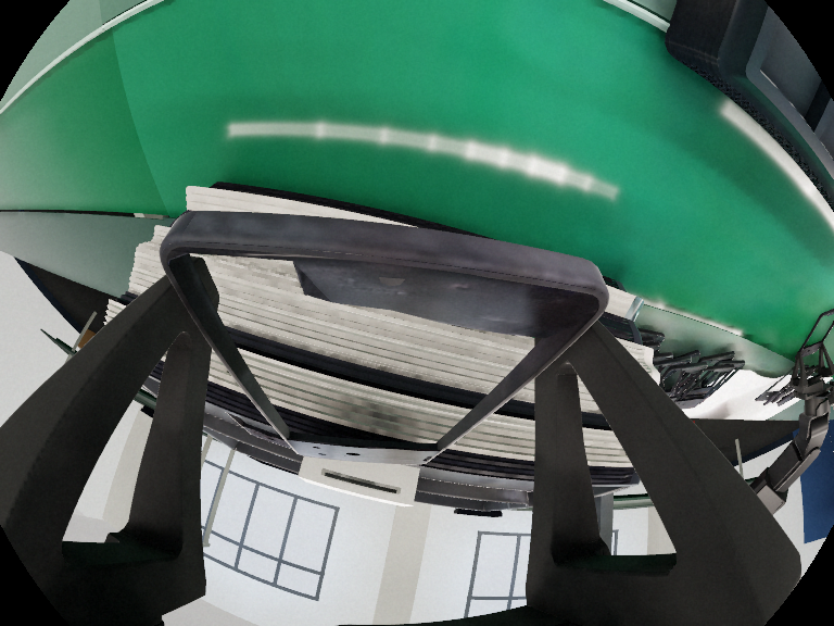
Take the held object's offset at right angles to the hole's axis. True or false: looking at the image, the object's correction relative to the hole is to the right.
True
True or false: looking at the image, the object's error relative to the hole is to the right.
False
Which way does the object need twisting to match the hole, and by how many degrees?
Clockwise, 11°
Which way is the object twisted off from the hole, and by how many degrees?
Counterclockwise, 11°
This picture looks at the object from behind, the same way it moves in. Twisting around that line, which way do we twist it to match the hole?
Clockwise.
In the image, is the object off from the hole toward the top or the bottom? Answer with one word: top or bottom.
top
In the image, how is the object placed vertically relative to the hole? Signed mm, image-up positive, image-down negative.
+4.5 mm
